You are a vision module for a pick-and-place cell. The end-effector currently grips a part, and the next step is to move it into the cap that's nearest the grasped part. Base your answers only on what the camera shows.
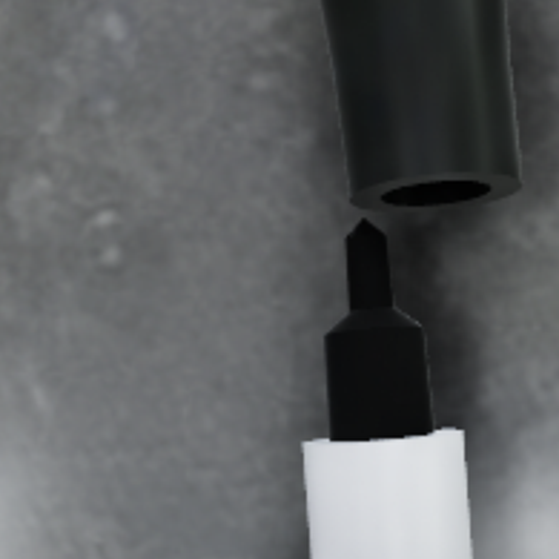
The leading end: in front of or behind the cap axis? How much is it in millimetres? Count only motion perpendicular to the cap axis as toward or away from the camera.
Behind, 1.2 mm
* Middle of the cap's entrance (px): [435, 193]
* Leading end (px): [363, 217]
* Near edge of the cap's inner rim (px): [437, 181]
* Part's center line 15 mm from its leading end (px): [377, 373]
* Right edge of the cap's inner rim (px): [491, 189]
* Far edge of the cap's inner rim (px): [434, 205]
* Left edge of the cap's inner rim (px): [379, 199]
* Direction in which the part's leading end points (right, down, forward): [-0.08, -1.00, 0.01]
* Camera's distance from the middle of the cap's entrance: 8.4 cm
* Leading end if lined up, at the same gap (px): [437, 207]
